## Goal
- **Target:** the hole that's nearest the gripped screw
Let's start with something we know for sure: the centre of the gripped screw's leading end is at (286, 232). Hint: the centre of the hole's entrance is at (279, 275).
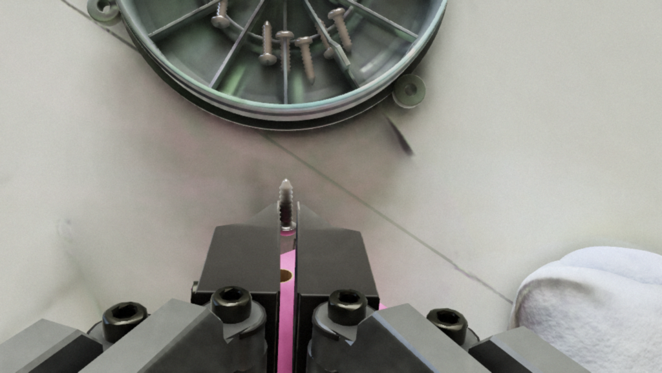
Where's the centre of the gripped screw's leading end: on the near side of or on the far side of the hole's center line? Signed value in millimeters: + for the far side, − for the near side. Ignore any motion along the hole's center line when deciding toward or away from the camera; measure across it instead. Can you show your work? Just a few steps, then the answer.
Leading end at (286, 232), hole at (279, 275)
Gap along the axis ≈ 15.7 mm
Pushed straight in, it lands at (287, 283)
Its miss has a component of 7.9 px to the near side
Scale that way ≈ 1.94 px/mm
Offset = 7.9 / 1.94 = 4.1 mm
Final answer: -4.1
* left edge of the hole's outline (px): (267, 276)
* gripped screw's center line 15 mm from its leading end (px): (285, 179)
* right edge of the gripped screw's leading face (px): (297, 232)
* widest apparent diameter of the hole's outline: 24 px
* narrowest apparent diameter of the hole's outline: 13 px
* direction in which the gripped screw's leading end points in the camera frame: [-0.03, 0.93, 0.38]
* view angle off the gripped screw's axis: 63 degrees
